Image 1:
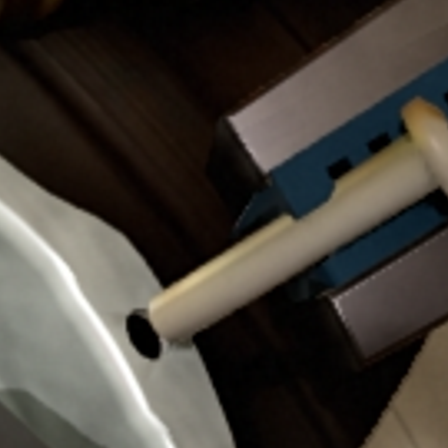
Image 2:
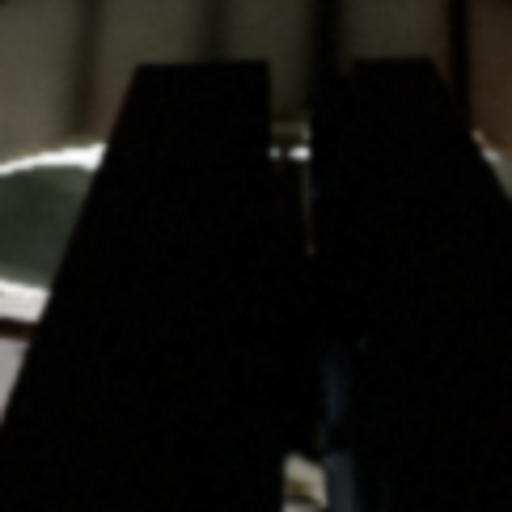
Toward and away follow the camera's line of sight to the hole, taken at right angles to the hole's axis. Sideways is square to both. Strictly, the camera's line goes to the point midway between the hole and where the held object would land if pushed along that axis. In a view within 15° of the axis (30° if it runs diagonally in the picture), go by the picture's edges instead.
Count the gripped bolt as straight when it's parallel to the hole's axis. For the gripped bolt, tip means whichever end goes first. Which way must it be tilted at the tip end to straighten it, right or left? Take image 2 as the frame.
right
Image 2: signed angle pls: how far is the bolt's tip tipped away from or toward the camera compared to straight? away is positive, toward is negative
+20°
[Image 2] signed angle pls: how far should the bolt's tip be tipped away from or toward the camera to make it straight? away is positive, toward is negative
-20°
